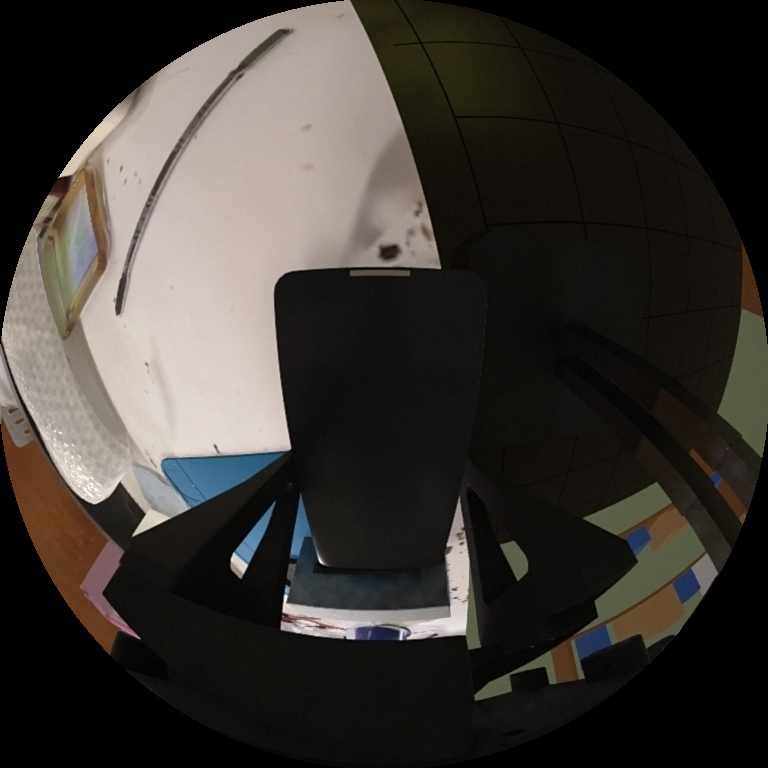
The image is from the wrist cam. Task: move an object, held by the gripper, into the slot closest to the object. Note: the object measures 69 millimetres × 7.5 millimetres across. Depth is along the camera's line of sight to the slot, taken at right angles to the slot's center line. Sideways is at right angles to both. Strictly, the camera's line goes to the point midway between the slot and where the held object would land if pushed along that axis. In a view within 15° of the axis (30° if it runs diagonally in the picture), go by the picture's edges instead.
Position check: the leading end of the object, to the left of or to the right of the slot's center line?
right
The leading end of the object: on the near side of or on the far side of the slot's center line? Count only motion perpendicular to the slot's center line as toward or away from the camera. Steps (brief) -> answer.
Leading end at (380, 564), slot at (364, 568)
Gap along the axis ≈ 10.3 mm
Pushed straight in, it lands at (384, 570)
Its miss has a component of 12.2 px to the near side
Scale that way ≈ 1.38 px/mm
Offset = 12.2 / 1.38 = 8.8 mm
Answer: near side
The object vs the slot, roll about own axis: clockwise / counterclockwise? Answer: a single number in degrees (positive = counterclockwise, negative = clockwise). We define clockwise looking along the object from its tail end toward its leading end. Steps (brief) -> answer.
Across its leading end, its midline runs from (325, 561) to (435, 562)
Matched to the slot, that would run from (326, 558) to (435, 564)
So it's rolled about 4° counterclockwise
Answer: 4
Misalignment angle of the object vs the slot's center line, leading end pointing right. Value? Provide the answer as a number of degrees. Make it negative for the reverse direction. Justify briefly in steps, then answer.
Leading end at (380, 564)
50 mm back along its center line: (380, 507)
If it were straight, that would be at (352, 518)
The difference has a component of 28.8 px right
At about 2.2 px/mm, that's 28.8 / 2.2 = 13.1 mm
Its tail end leans asin(13.1 / 50) = 15° that way, so its leading end points left
Answer: -15
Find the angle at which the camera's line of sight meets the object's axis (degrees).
32
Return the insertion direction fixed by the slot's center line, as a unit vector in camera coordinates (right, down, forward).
[0.23, 0.87, 0.43]
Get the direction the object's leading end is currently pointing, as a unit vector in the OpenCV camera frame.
[0.00, 0.94, 0.33]
